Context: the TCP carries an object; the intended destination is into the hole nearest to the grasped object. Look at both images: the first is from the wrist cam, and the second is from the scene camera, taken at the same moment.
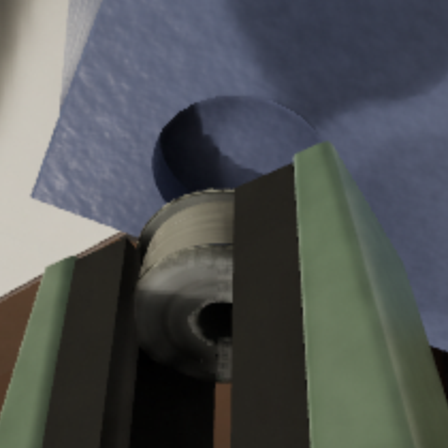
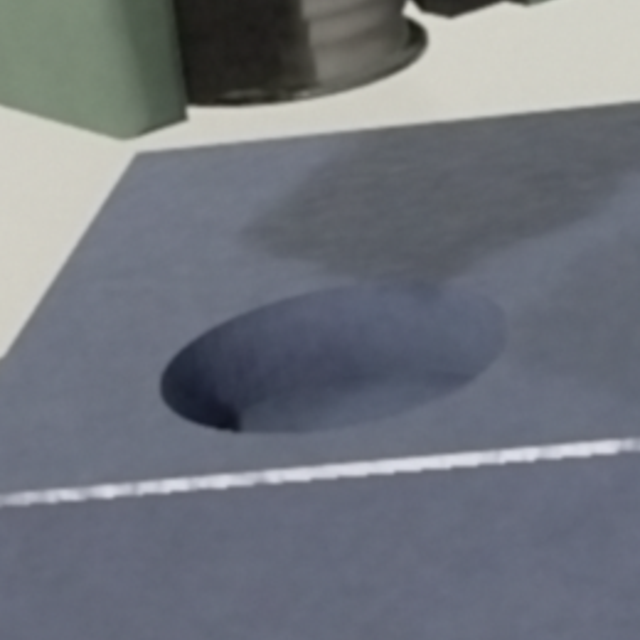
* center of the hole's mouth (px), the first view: x=240, y=171
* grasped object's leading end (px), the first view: x=224, y=256
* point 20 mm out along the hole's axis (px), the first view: x=226, y=265
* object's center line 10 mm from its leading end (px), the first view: x=222, y=311
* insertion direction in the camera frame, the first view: [0.07, -0.67, 0.74]
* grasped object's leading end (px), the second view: x=267, y=66
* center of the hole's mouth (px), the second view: x=335, y=354
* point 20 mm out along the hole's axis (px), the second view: x=276, y=79
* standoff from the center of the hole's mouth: 20.4 mm
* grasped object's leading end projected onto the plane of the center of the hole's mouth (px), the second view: x=328, y=345
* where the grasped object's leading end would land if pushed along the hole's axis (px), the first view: x=239, y=161
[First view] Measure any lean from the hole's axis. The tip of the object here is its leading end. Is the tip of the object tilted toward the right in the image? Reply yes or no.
no
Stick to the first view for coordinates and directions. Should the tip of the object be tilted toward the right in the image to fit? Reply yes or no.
yes
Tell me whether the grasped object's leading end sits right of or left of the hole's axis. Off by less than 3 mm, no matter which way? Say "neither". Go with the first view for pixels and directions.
neither
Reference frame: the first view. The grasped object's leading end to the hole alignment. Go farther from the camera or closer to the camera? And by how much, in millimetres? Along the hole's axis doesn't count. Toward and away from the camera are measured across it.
farther, 1.8 mm
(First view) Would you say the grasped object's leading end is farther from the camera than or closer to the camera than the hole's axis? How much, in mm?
closer, 1.8 mm
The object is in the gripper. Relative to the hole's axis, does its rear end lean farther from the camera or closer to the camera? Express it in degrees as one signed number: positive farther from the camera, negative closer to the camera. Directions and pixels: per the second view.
1
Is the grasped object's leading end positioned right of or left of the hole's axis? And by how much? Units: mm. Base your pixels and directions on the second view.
left, 0.4 mm
